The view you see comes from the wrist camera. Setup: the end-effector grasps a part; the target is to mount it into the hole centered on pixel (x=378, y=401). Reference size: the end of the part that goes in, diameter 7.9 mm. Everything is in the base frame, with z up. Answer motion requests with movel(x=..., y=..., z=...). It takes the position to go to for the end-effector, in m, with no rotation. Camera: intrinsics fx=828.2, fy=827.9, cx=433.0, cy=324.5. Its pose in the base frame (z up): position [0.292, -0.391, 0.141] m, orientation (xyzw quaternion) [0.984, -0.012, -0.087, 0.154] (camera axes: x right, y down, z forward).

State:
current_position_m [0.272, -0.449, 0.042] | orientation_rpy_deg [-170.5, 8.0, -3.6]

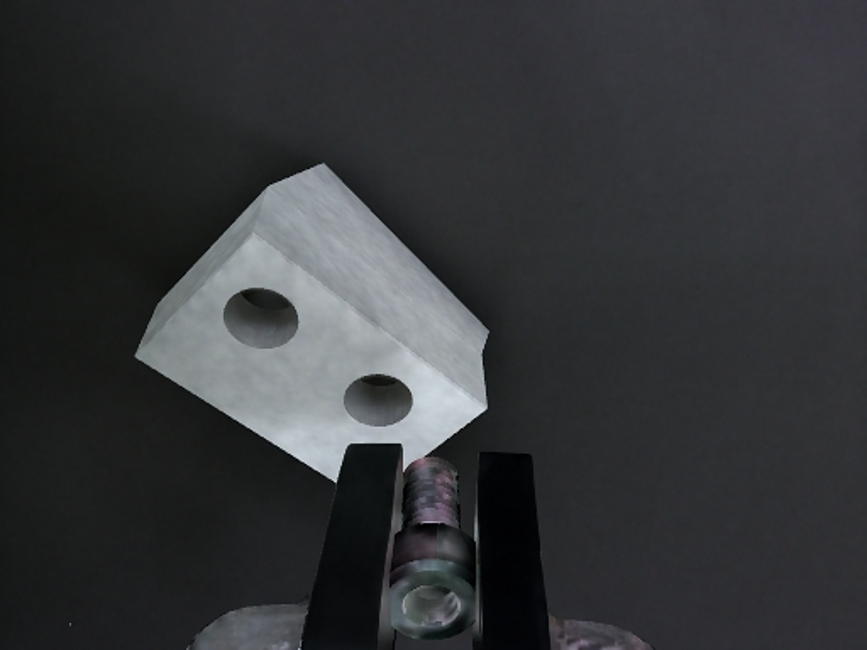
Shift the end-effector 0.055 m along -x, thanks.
movel(x=0.217, y=-0.449, z=0.042)

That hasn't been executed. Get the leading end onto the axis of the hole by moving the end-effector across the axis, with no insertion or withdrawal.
movel(x=0.263, y=-0.453, z=0.042)
